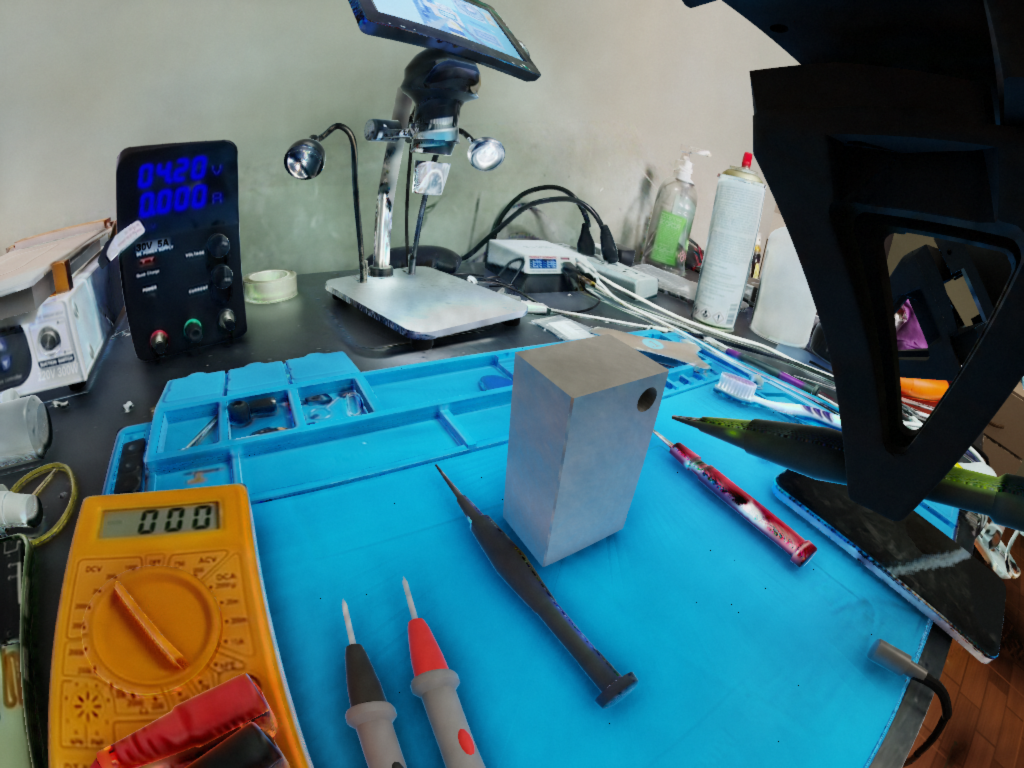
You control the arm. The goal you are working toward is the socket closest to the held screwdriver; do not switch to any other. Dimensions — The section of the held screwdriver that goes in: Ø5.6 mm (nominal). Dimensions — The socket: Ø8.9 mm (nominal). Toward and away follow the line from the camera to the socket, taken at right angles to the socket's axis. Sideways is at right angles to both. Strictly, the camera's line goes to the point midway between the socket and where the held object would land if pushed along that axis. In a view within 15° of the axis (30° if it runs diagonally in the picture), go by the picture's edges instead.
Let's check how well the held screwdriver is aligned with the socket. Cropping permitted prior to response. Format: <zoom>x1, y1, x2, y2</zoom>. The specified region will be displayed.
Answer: <zoom>560, 360, 740, 540</zoom>
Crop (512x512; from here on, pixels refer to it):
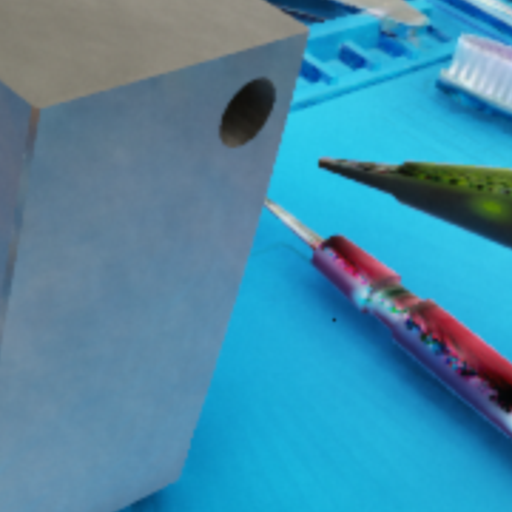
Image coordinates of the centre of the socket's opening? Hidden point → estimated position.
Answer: x=247, y=113
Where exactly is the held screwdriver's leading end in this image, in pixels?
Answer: x=320, y=162
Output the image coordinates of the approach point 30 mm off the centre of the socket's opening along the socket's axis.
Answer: x=451, y=258
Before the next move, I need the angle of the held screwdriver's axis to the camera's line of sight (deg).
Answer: 53.2°
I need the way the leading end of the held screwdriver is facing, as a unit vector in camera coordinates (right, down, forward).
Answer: [-0.52, -0.14, 0.85]
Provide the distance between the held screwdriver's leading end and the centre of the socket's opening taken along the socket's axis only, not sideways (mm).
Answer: 11.5 mm
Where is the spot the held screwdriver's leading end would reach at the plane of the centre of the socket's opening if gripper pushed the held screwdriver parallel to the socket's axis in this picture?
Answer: x=247, y=110
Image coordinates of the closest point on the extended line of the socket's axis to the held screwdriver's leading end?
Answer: x=321, y=164
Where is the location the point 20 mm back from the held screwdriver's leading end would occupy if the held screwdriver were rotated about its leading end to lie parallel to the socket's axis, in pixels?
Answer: x=462, y=264
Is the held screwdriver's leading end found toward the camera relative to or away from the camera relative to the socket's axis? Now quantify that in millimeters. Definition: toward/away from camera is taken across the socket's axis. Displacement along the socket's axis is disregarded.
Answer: toward, 0.5 mm
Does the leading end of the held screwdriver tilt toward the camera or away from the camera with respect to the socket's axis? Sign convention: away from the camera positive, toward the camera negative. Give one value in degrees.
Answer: 10.5
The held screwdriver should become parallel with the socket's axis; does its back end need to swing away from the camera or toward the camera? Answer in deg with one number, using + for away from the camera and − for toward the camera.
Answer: 10.5
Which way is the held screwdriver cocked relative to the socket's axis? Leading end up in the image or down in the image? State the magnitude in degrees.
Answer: down, 16.7°
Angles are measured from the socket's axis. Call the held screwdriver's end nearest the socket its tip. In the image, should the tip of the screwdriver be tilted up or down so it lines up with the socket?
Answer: up
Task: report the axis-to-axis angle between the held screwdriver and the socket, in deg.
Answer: 19.6°
